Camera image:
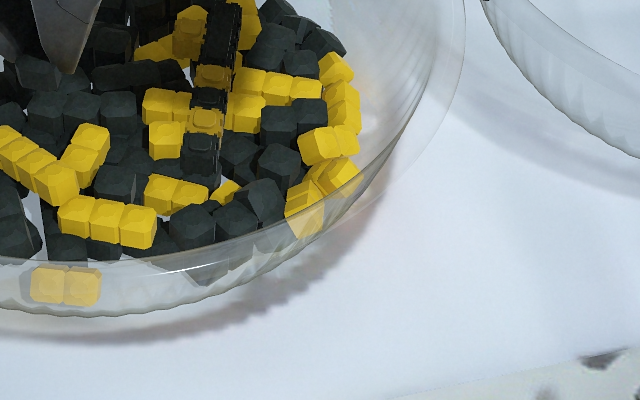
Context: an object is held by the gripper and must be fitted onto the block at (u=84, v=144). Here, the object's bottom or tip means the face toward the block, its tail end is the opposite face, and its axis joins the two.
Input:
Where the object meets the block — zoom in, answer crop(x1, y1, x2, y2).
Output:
crop(0, 0, 300, 300)
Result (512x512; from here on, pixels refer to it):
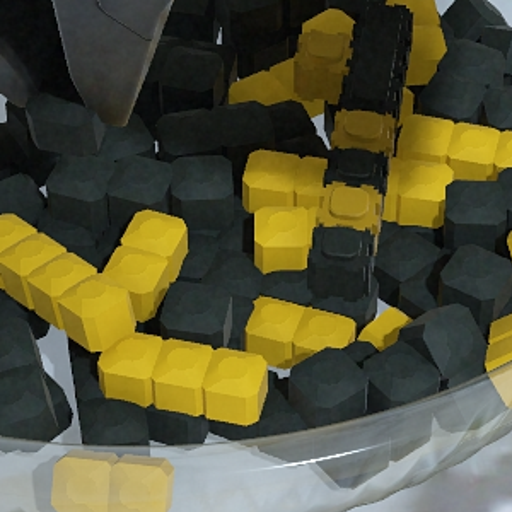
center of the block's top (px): (143, 246)
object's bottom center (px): (88, 80)
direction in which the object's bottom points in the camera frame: [-0.05, 0.51, 0.86]
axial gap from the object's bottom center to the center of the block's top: 29.1 mm
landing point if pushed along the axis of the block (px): (101, 236)
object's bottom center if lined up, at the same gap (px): (133, 90)
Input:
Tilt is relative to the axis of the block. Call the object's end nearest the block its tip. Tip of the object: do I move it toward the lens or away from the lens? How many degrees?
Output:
Toward the lens, 9°
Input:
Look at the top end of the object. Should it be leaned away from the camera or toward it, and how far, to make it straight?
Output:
Away from the camera, 9 degrees
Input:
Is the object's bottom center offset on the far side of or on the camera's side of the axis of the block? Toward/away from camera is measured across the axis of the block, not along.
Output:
far side
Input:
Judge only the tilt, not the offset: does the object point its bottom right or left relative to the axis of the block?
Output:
right
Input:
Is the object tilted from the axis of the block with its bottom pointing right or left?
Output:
right
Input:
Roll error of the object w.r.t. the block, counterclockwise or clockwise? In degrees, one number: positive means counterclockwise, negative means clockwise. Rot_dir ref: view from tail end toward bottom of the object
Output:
+6
